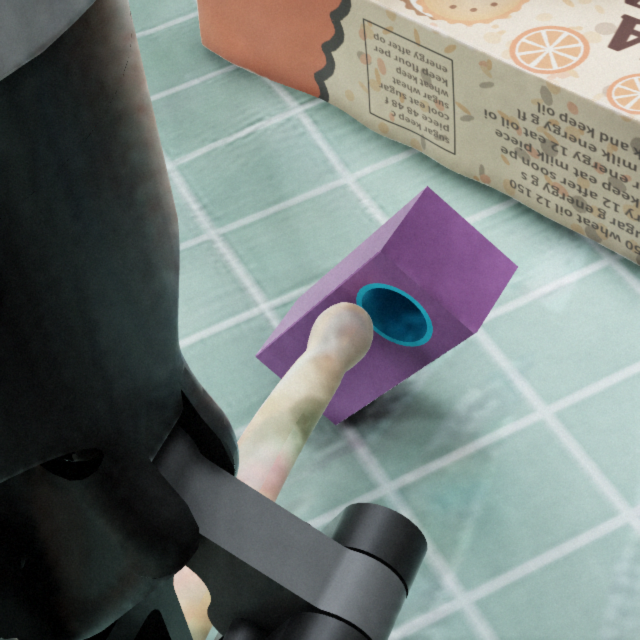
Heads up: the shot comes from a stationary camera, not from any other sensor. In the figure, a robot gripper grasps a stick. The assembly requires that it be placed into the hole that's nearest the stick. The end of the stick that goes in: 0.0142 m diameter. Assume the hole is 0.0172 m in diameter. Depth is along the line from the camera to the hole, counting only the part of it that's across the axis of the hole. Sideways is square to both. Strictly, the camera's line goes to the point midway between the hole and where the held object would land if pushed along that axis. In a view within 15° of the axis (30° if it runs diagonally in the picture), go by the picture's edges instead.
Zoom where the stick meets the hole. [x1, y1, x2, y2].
[220, 240, 470, 490]
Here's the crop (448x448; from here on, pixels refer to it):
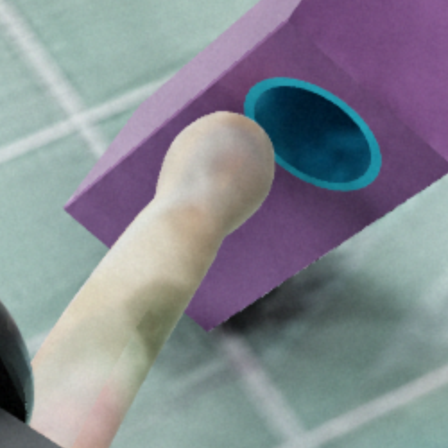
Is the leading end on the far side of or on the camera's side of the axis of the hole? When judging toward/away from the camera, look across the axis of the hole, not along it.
Far side
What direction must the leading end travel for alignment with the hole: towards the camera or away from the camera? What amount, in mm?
Towards, 4.5 mm
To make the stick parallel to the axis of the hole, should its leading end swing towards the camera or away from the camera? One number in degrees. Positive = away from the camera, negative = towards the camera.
-5
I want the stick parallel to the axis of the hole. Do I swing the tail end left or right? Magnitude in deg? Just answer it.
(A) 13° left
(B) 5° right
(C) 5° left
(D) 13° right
C
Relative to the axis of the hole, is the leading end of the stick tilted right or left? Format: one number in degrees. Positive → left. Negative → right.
5
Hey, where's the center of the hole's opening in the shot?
(311, 134)
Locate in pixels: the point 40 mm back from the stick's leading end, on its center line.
(122, 347)
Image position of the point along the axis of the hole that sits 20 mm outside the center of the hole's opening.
(239, 239)
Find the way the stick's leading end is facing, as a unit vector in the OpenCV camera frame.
[0.39, -0.68, 0.62]
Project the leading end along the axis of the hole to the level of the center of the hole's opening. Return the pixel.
(251, 117)
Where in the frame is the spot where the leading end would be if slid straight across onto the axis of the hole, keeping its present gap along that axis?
(304, 145)
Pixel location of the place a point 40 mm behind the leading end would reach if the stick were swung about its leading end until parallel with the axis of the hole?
(90, 343)
